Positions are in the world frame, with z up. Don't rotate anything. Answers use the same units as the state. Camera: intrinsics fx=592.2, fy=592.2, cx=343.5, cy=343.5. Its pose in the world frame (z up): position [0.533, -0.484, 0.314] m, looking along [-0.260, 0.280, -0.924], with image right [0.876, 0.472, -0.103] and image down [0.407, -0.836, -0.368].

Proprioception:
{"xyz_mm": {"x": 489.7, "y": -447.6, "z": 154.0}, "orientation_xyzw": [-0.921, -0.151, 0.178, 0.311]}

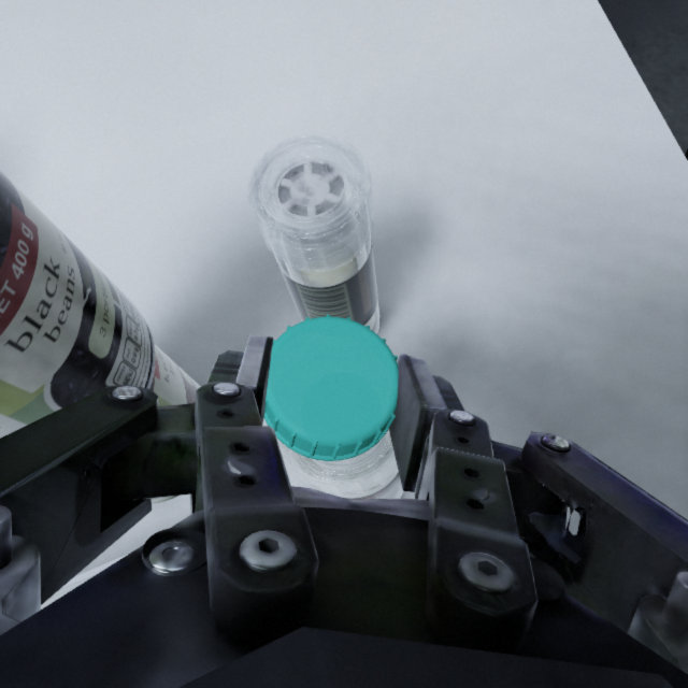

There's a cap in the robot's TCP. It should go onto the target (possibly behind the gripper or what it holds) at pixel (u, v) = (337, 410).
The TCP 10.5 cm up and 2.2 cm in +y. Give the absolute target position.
{"x": 489.7, "y": -425.6, "z": 259.0}
